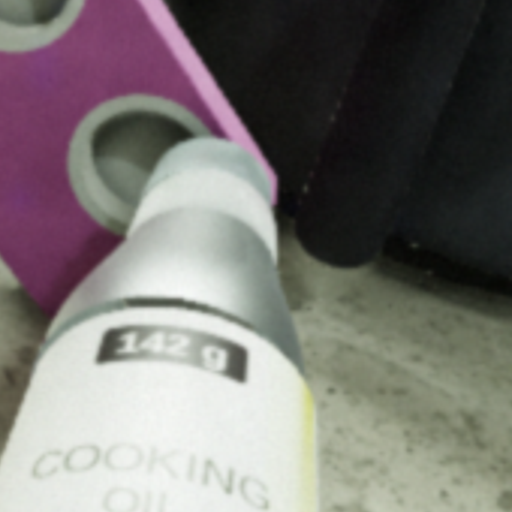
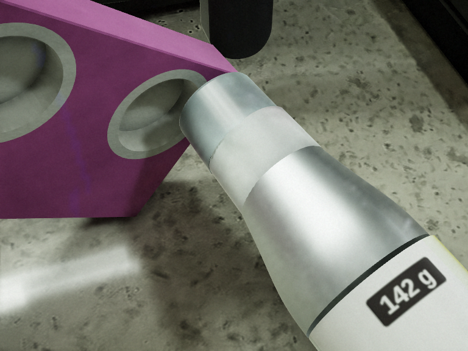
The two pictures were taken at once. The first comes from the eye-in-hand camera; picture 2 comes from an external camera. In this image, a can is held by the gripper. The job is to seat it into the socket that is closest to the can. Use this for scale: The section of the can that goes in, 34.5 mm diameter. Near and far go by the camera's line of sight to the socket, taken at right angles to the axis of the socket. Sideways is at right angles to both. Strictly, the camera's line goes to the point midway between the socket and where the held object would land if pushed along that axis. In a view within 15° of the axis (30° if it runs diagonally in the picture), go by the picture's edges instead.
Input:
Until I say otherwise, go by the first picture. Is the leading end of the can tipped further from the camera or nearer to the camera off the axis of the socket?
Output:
Nearer
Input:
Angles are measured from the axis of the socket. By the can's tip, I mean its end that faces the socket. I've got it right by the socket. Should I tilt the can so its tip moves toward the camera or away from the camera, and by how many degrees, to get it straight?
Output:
Tip away from the camera, 3°
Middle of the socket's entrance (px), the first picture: (144, 171)
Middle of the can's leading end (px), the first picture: (211, 191)
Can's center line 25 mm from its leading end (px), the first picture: (202, 238)
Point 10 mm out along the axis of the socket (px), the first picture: (139, 185)
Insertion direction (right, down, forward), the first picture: [0.01, -0.36, 0.93]
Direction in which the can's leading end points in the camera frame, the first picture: [0.01, -0.42, 0.91]
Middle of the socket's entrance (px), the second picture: (160, 116)
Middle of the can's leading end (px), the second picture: (214, 103)
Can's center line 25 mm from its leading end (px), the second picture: (252, 148)
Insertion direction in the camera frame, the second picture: [-0.57, -0.69, 0.44]
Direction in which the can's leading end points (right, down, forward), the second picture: [-0.58, -0.72, 0.39]
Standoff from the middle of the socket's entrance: 8.0 mm
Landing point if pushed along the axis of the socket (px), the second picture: (202, 90)
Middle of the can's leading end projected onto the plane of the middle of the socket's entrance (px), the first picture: (213, 179)
